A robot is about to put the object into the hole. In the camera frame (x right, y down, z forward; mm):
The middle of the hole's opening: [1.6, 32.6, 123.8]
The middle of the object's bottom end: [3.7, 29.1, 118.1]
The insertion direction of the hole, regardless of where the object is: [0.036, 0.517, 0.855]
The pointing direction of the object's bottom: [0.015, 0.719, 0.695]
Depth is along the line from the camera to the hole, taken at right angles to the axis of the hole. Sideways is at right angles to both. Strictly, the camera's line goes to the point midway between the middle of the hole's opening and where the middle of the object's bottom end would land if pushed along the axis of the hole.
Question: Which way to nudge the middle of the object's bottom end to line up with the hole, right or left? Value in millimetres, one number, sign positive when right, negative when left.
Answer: -2
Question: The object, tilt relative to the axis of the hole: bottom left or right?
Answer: Left
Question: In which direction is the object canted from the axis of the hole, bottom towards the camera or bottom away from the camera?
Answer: Towards
